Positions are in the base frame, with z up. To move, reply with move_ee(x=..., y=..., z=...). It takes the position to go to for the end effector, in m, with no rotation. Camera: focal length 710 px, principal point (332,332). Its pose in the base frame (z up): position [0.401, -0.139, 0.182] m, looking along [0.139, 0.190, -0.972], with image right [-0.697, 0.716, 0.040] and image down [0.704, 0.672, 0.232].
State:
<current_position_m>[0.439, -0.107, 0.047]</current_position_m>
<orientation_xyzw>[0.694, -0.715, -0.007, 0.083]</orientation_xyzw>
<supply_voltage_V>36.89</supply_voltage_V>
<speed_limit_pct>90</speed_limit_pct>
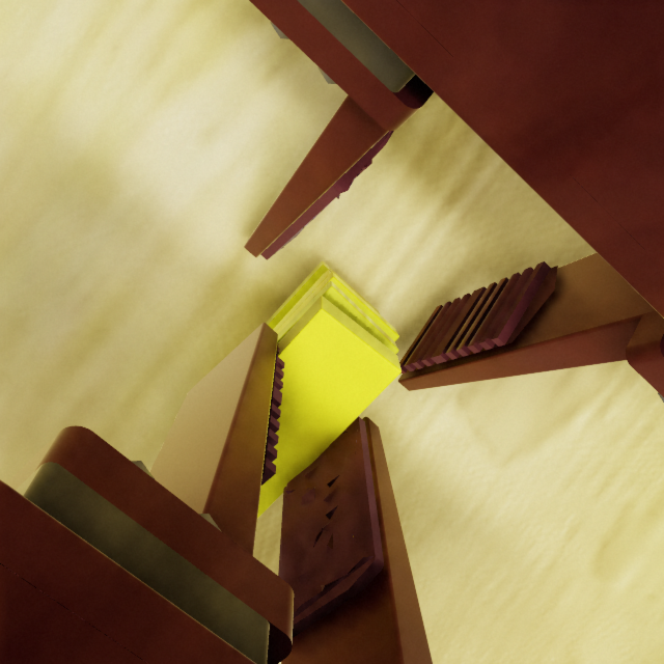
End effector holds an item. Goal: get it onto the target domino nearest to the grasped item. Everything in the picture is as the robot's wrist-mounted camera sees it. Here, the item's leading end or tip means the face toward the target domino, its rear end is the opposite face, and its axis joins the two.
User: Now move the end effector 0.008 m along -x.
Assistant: move_ee(x=0.431, y=-0.107, z=0.047)
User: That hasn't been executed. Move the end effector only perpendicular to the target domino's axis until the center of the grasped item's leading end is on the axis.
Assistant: move_ee(x=0.438, y=-0.107, z=0.047)
